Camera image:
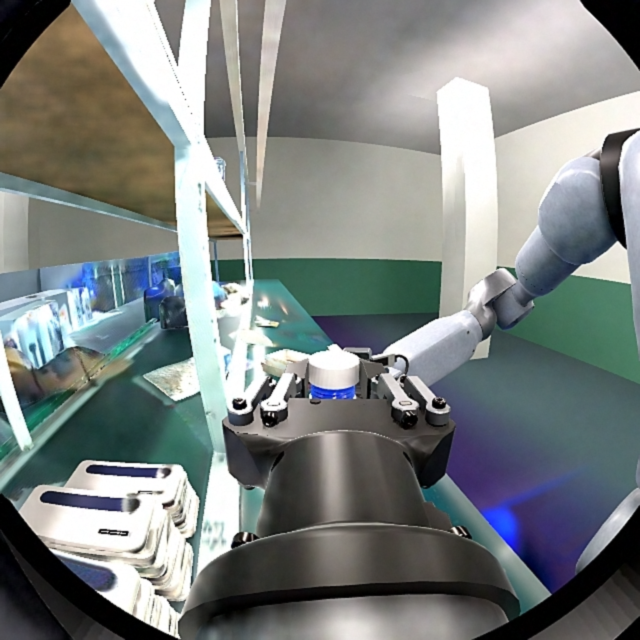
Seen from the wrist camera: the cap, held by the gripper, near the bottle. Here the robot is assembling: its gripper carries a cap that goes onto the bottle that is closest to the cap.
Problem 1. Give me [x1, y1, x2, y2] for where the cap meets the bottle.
[280, 320, 380, 420]
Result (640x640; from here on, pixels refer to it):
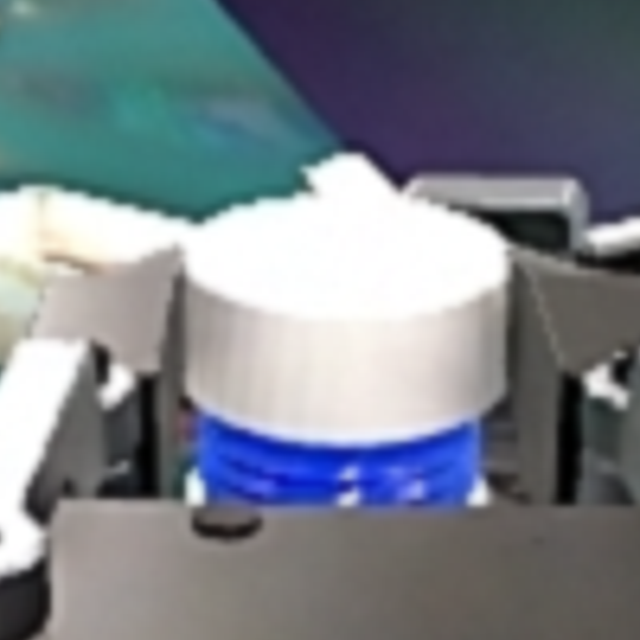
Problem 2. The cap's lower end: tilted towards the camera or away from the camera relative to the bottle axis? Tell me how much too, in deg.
2 degrees away
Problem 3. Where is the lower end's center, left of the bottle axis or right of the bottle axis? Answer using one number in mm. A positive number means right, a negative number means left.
0.3
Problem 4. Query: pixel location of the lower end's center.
[343, 374]
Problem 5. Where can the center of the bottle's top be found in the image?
[339, 393]
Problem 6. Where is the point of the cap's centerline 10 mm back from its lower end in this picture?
[344, 290]
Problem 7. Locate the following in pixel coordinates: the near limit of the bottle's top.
[338, 447]
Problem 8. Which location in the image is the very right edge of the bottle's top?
[474, 395]
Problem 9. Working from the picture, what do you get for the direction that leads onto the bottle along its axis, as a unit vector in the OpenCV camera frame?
[-0.01, 0.98, 0.20]
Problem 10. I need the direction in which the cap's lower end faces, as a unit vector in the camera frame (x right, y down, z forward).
[-0.01, 0.97, 0.23]
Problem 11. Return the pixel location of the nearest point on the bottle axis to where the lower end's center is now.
[340, 368]
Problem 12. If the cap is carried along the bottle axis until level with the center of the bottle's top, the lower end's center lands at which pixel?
[342, 399]
